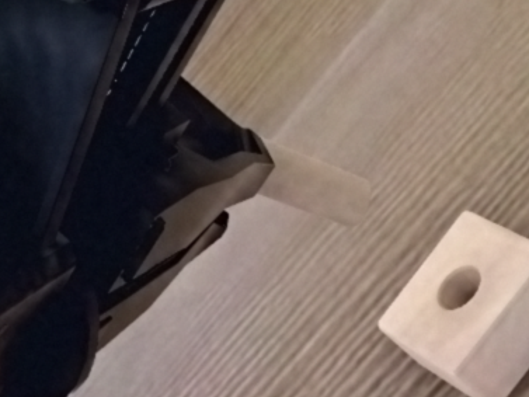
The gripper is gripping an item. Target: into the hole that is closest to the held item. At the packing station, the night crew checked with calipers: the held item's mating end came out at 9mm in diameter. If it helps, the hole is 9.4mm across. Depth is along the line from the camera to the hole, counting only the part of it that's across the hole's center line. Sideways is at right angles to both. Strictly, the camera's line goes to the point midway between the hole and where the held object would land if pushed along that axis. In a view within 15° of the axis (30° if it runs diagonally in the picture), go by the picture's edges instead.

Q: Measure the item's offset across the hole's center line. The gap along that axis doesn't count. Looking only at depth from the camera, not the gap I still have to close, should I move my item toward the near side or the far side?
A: Toward the far side.

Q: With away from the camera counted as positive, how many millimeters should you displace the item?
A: 3 mm

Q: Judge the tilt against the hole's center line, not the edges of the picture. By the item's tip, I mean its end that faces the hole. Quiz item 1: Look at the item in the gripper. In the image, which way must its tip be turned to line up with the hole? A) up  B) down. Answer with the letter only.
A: B

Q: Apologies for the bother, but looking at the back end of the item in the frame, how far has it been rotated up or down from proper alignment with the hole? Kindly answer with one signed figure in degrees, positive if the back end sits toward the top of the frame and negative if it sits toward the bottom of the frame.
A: -20°

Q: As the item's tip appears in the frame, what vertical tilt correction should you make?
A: Tip tilted down

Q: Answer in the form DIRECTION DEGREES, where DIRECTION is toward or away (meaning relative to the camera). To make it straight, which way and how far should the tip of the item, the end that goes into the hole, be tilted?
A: away 3

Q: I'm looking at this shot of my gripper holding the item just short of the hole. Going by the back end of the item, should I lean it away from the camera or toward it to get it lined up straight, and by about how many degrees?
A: Toward the camera, 3°

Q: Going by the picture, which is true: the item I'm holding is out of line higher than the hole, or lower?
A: lower
